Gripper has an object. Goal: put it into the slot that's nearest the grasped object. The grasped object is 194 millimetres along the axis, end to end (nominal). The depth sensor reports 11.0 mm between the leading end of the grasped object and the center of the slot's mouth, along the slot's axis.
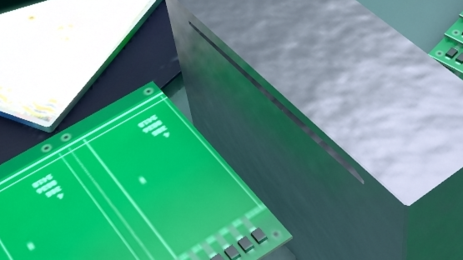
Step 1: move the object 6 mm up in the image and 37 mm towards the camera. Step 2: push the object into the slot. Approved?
Yes. It's already straight, so go ahead.

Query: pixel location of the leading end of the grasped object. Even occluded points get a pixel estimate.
[217, 153]

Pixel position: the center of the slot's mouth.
[268, 95]

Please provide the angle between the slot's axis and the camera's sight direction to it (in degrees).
69°

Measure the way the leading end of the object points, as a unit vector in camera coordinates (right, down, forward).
[0.81, -0.48, 0.32]

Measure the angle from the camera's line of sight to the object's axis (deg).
75°

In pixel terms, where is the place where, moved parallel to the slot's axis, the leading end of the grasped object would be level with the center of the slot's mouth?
[244, 135]
